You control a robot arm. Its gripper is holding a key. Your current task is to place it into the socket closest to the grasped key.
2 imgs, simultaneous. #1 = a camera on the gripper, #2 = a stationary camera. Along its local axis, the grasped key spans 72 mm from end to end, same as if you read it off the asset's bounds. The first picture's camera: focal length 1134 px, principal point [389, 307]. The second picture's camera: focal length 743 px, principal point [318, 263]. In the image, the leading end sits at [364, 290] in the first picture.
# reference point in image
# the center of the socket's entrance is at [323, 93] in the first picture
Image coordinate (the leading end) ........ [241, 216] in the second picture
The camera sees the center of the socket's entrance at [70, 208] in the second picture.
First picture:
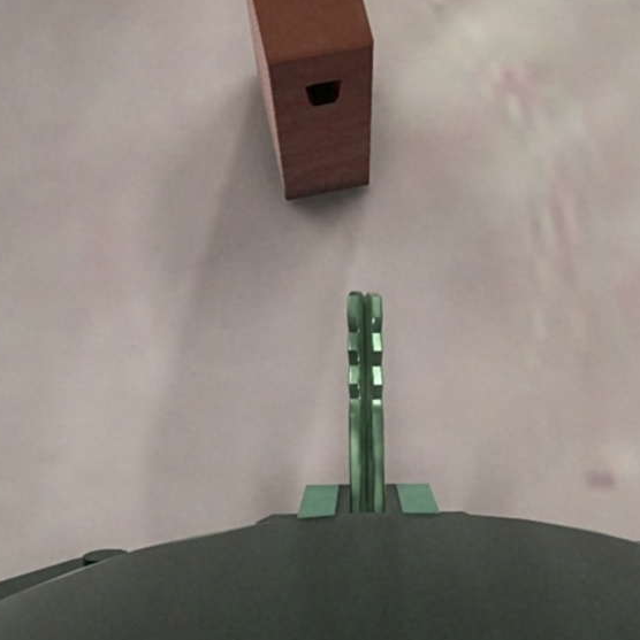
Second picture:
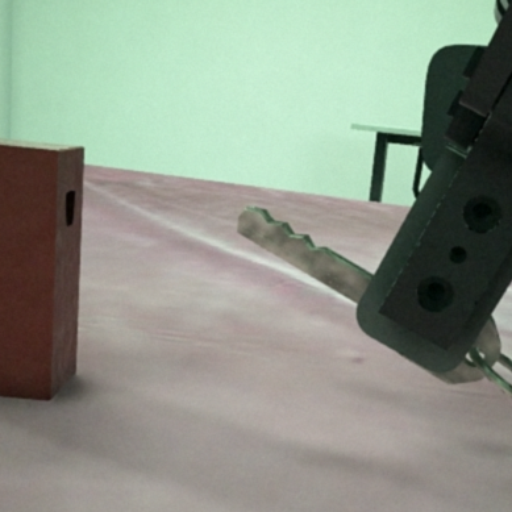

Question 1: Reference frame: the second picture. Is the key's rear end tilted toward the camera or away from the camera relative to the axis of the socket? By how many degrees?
Toward, 8°

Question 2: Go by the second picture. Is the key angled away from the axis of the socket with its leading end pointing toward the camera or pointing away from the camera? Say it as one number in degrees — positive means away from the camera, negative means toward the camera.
8

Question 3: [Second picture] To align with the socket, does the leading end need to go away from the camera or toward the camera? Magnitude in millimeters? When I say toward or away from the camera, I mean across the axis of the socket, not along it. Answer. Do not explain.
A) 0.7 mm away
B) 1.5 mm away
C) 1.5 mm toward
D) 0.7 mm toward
B
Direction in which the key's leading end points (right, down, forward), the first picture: [-0.01, -1.00, -0.08]

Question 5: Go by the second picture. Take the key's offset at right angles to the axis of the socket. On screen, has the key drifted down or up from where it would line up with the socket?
Up

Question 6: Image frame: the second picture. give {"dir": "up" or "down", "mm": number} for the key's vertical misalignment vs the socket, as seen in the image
{"dir": "up", "mm": 1.8}
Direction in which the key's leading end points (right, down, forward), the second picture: [-0.86, -0.51, 0.09]
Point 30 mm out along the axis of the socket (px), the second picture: [216, 222]
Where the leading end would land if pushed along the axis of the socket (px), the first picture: [316, 88]
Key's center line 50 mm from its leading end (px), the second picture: [456, 343]
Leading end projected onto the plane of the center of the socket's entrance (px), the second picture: [68, 199]
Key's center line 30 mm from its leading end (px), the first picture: [366, 487]

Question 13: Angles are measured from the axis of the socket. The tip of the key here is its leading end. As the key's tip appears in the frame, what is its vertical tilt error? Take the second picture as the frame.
Tip tilted up

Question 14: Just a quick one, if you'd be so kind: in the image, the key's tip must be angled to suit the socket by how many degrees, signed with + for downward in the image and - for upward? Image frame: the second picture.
+25°
